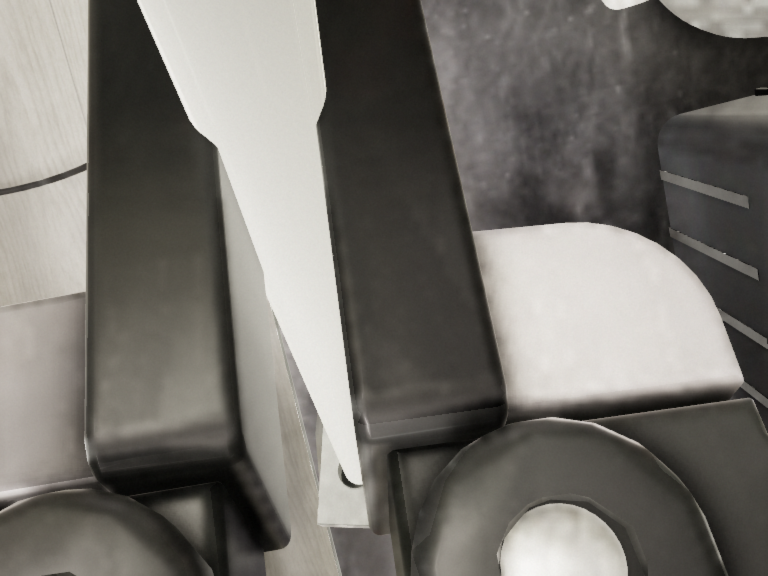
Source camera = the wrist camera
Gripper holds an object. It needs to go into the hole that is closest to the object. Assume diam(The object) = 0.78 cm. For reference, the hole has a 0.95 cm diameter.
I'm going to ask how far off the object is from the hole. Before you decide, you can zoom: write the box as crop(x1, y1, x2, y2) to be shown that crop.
crop(290, 420, 390, 520)
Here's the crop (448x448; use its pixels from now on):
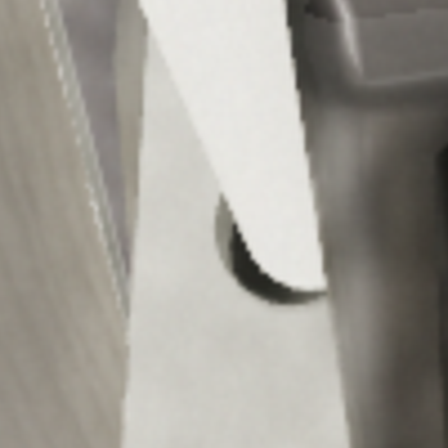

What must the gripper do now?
Shift the object 2.0 mm to the left and 1.2 mm toward the top of the picture. Then push it straight in.
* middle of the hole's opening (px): (291, 226)
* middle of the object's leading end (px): (310, 220)
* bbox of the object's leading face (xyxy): [242, 152, 377, 289]
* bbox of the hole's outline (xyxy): [214, 148, 368, 305]
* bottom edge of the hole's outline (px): (290, 305)
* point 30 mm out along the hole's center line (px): (261, 172)
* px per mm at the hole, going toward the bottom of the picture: 16.5

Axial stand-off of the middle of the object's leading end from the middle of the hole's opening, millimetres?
Unclear when looking along the axis: roughly 0 to 20 mm. A look from the side would settle it.
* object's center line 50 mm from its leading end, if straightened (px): (255, 111)
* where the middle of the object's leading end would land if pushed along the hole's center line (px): (323, 245)
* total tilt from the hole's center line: 1°
